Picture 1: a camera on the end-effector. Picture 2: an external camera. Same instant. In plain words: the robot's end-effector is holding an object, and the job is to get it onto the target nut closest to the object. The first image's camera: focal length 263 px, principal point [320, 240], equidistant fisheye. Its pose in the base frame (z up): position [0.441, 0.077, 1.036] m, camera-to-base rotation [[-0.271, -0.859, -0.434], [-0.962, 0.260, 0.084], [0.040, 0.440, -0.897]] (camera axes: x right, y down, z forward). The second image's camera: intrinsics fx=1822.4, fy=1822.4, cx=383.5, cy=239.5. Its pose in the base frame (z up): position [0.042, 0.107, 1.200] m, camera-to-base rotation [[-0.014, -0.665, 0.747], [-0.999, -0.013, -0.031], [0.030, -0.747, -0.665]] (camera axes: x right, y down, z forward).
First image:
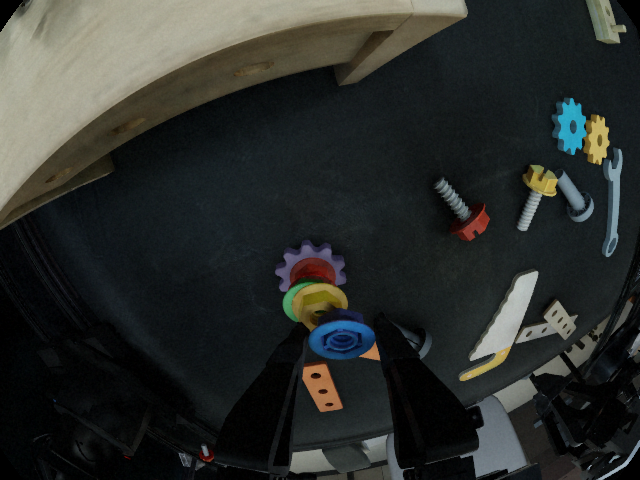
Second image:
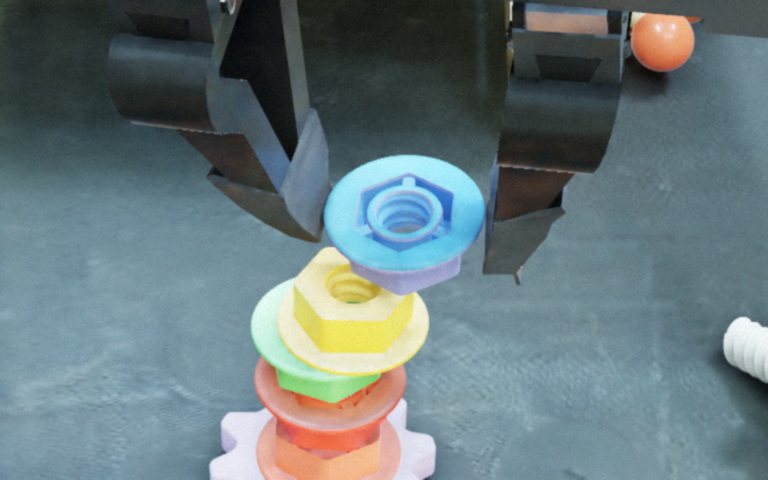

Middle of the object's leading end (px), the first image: [341, 324]
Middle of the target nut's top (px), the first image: [320, 318]
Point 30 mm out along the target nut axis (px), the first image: [323, 359]
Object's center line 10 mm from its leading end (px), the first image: [341, 338]
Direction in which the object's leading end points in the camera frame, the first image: [0.02, -0.54, 0.84]
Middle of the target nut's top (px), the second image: [353, 282]
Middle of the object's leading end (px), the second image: [407, 250]
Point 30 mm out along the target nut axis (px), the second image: [356, 178]
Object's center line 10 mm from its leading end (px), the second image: [404, 218]
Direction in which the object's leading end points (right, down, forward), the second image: [0.06, 0.68, 0.73]
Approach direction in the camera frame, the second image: [-0.03, 0.75, 0.66]
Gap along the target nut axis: 9 mm
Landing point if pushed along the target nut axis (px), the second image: [405, 280]
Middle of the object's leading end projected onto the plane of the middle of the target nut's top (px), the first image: [339, 312]
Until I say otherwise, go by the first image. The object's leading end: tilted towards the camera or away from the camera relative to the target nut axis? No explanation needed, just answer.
Towards
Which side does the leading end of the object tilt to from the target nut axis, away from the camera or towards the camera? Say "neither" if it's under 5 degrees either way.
Towards
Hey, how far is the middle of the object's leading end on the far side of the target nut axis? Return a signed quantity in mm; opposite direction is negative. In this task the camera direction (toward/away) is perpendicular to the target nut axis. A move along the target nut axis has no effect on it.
-3
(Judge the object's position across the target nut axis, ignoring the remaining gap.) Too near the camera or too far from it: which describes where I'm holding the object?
Too near the camera.
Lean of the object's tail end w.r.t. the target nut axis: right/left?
Left
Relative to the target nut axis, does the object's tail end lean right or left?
Left
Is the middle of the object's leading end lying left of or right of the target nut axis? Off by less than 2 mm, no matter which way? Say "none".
Right
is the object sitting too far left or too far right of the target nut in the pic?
too far right
